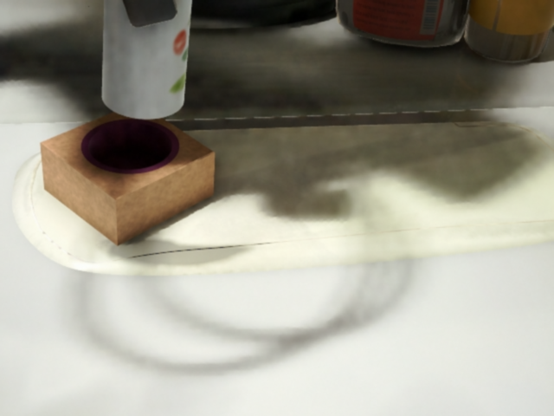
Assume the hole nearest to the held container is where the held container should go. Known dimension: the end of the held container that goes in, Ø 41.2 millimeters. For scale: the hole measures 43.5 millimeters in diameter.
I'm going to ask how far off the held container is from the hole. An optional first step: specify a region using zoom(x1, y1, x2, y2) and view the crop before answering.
zoom(0, 0, 270, 270)
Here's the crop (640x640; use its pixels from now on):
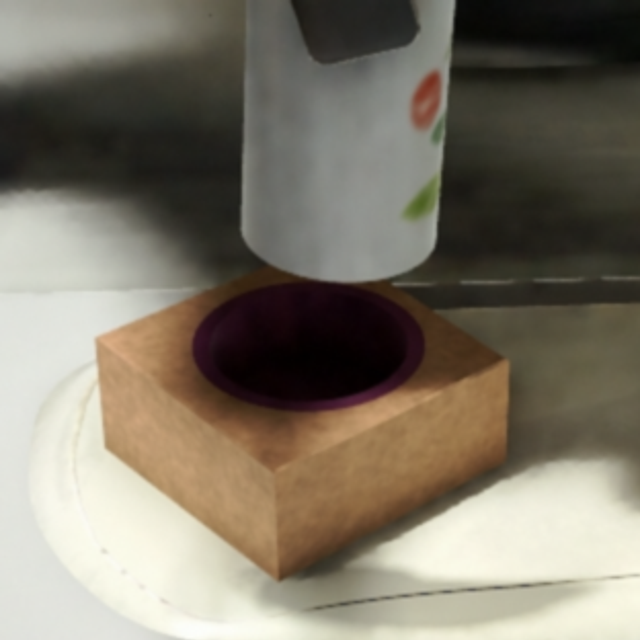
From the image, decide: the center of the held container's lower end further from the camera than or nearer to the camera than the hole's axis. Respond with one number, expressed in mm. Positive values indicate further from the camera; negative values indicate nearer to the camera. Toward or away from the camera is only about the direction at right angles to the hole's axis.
-2.4
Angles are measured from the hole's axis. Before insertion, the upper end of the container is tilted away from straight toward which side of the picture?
Right
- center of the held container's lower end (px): [339, 232]
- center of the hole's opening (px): [309, 344]
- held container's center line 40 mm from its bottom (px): [348, 62]
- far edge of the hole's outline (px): [308, 290]
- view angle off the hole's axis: 56 deg
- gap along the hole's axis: 30.4 mm
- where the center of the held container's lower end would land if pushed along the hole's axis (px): [340, 349]
